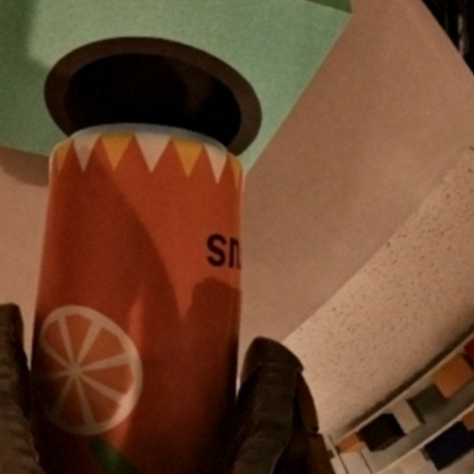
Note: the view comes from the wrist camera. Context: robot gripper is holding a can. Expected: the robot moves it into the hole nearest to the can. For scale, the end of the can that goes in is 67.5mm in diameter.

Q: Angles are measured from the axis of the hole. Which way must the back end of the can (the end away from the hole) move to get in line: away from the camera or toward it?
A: Toward it
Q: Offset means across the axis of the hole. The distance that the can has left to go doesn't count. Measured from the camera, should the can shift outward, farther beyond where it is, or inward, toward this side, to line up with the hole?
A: Outward
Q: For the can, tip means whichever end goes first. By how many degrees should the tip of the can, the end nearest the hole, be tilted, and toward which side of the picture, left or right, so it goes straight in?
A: 6° to the right
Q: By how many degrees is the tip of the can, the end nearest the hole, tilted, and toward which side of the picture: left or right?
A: 6° to the left
